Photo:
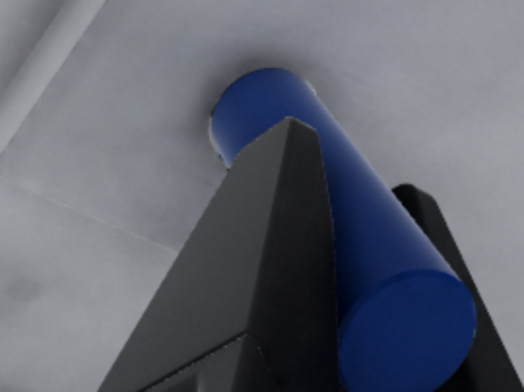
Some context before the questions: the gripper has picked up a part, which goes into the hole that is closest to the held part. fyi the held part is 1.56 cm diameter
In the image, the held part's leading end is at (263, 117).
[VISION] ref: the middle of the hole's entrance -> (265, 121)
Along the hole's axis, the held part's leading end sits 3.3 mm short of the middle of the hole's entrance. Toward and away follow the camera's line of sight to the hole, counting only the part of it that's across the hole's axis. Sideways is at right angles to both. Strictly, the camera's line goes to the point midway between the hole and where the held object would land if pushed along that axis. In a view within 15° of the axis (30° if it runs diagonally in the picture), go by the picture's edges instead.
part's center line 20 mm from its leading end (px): (310, 190)
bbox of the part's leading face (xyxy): [210, 66, 314, 166]
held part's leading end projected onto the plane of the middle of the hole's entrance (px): (257, 105)
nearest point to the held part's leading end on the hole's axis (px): (271, 133)

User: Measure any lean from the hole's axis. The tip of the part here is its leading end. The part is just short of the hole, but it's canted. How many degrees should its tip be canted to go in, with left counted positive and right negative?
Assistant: -3°

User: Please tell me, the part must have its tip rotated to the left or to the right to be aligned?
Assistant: To the right.

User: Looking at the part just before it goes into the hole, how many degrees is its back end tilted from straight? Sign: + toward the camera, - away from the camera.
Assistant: +3°

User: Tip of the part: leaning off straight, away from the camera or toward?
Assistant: Away

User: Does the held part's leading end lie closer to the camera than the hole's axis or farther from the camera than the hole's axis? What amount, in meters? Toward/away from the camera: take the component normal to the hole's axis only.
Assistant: 0.0032 m closer

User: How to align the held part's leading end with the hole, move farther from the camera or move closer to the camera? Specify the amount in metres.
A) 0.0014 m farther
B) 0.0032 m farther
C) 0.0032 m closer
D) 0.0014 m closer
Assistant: B
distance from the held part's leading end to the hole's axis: 0.0032 m
